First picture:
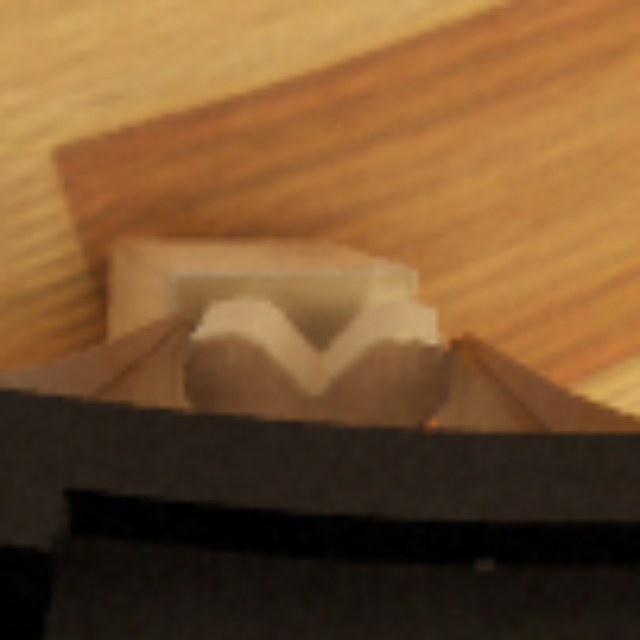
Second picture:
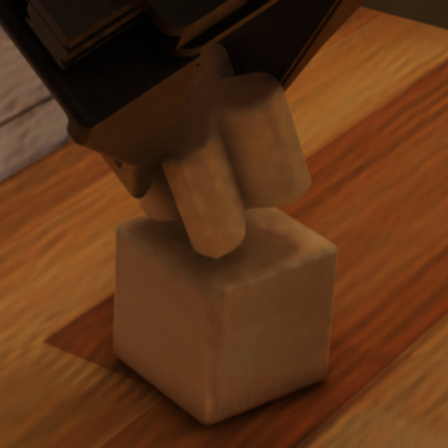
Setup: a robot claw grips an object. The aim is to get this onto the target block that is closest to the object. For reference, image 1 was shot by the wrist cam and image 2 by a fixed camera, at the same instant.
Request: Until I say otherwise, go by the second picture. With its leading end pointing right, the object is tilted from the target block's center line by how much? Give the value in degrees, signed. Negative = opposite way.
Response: 17
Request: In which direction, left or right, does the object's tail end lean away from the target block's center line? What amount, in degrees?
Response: left, 17°
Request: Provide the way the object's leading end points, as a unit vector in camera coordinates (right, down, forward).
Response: [0.32, 0.69, 0.65]
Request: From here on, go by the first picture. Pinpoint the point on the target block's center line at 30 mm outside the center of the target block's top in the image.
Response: [401, 454]
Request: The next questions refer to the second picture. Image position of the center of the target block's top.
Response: [226, 232]
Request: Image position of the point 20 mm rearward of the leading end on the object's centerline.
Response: [197, 116]
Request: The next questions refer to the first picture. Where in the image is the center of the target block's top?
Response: [296, 395]
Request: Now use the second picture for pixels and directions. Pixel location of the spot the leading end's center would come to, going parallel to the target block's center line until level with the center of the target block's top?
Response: [224, 232]
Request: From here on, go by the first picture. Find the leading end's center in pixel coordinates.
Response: [318, 406]
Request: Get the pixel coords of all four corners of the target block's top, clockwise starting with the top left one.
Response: [171, 271], [419, 266], [414, 505], [166, 523]
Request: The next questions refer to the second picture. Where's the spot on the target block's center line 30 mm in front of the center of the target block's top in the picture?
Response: [233, 85]
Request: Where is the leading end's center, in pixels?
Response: [226, 197]
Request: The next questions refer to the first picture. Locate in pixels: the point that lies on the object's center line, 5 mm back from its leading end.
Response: [316, 415]
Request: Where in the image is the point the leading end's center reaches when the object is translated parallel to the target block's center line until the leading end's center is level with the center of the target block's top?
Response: [295, 393]
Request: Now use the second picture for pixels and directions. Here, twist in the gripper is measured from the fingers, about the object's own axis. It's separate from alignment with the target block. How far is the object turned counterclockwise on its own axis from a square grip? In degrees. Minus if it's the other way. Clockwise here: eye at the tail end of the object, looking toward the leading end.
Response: 3
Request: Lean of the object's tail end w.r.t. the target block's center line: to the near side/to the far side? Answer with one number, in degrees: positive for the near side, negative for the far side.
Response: 14
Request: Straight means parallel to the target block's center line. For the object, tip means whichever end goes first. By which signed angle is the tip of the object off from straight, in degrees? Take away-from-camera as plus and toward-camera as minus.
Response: +14°
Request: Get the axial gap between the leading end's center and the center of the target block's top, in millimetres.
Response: 7 mm
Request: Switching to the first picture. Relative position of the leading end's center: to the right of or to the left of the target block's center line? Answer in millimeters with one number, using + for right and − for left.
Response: 0
